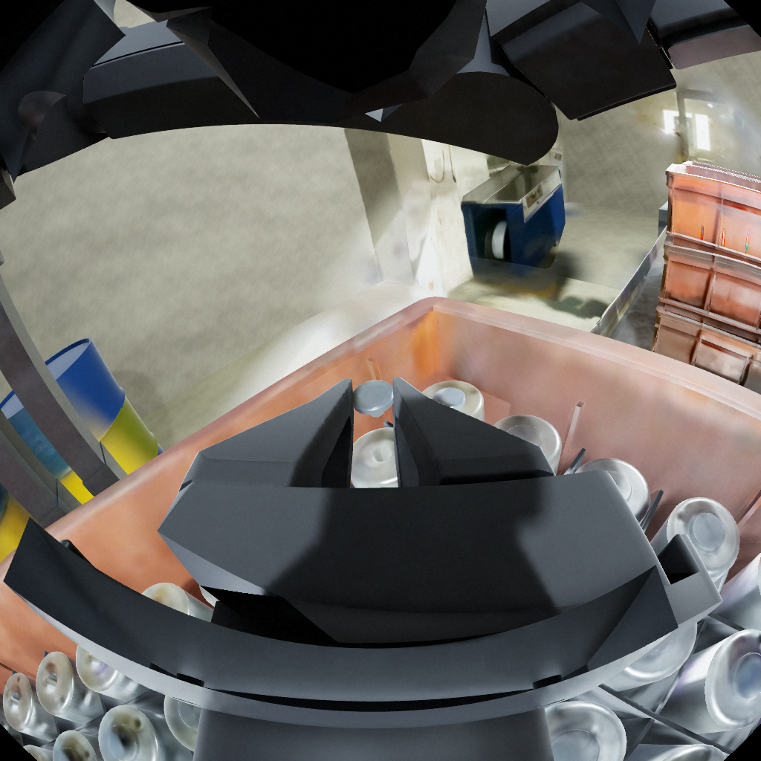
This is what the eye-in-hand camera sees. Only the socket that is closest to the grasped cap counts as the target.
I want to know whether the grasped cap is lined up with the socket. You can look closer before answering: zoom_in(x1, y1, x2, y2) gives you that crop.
zoom_in(330, 380, 460, 510)
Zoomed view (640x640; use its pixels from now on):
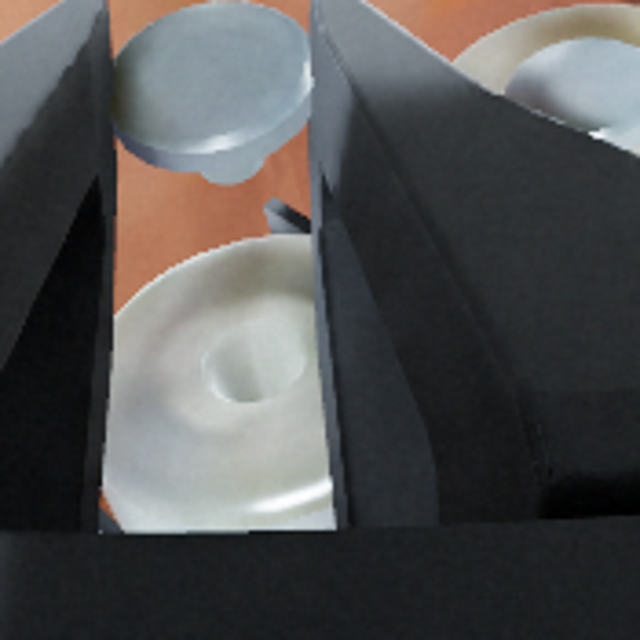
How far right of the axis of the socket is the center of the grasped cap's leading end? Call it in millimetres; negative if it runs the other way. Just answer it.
3.1
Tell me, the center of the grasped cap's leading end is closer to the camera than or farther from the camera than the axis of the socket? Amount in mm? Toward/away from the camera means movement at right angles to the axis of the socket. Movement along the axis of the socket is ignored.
3.7 mm closer
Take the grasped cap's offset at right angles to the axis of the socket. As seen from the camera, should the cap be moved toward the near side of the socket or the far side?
far
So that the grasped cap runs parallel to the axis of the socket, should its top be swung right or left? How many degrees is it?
1 degree left
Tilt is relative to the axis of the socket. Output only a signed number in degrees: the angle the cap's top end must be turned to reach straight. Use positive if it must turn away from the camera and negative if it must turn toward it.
6
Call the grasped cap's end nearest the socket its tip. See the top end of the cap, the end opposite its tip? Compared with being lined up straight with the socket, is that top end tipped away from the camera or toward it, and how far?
Toward the camera, 6 degrees.
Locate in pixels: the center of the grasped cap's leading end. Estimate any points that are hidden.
(231, 159)
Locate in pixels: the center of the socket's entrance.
(253, 362)
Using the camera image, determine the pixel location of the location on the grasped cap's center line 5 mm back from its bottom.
(219, 113)
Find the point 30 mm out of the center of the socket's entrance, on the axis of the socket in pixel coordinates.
(169, 98)
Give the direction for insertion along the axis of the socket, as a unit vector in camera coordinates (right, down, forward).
[0.21, 0.80, 0.57]
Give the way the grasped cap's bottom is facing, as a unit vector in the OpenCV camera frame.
[0.17, 0.74, 0.65]
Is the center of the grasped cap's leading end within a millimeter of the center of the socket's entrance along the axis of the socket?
No
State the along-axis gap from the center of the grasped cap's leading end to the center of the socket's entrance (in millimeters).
25.6
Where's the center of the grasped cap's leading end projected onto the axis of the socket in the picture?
(183, 142)
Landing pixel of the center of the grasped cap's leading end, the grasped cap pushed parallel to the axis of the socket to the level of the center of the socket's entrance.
(297, 380)
